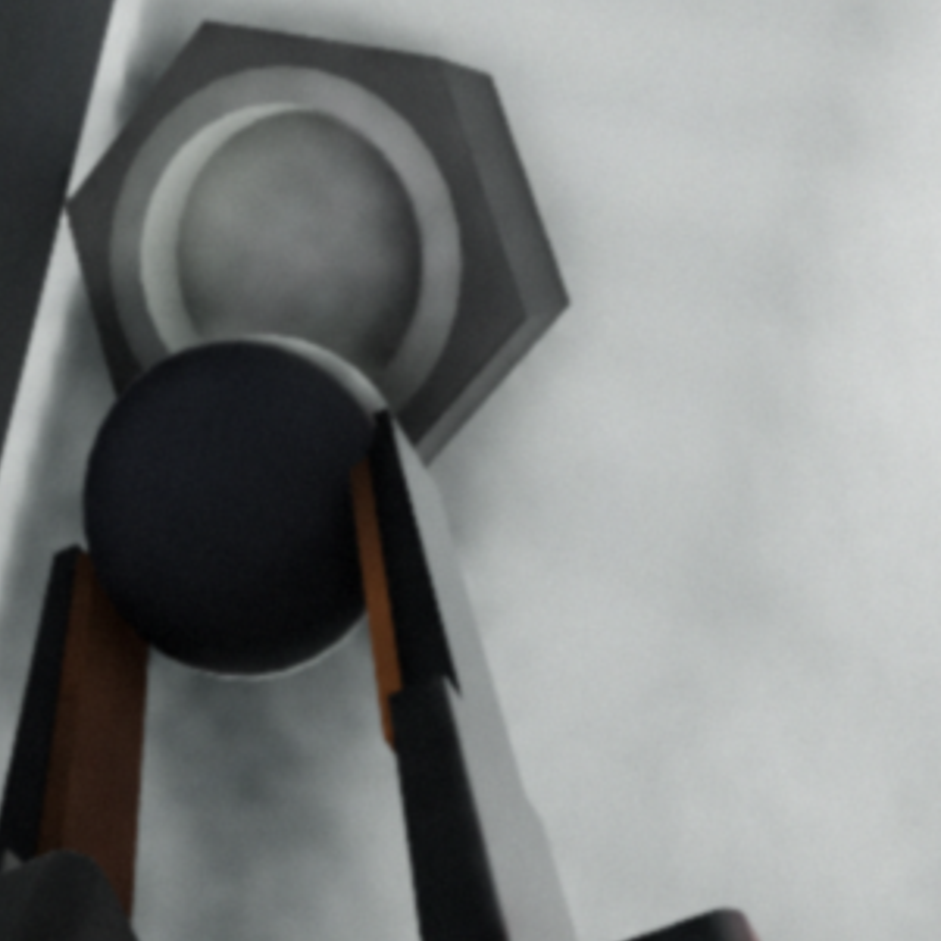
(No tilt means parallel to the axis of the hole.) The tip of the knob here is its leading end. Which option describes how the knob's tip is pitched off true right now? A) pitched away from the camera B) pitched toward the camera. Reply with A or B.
A
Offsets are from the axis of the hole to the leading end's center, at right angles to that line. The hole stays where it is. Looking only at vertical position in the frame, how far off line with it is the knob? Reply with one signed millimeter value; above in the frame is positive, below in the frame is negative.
-32.9 mm
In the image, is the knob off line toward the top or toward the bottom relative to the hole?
Toward the bottom
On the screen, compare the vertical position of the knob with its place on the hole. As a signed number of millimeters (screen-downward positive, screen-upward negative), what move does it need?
-32.9 mm
